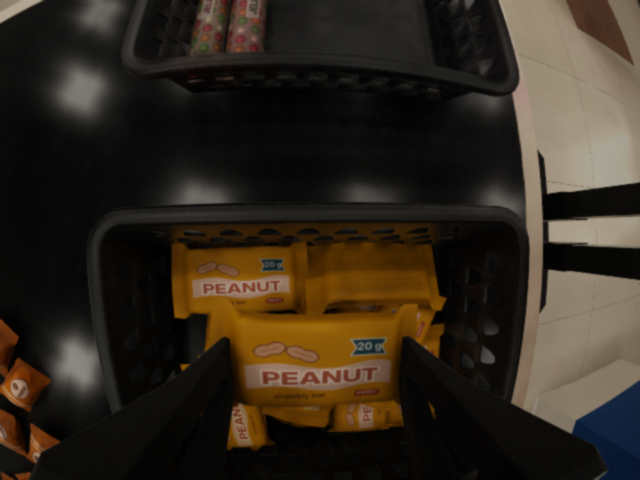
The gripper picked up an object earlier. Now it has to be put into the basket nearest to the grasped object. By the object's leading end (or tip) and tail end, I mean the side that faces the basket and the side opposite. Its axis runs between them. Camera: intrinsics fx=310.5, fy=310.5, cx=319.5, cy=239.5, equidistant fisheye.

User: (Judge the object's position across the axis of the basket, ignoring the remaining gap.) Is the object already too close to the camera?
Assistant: Yes
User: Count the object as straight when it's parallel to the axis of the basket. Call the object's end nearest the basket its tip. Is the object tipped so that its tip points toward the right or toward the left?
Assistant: Its tip points toward the right.
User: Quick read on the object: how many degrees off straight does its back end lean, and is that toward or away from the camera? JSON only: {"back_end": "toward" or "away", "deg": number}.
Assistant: {"back_end": "away", "deg": 3}
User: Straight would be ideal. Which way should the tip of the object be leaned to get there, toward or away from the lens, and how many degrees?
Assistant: Away from the lens, 3°
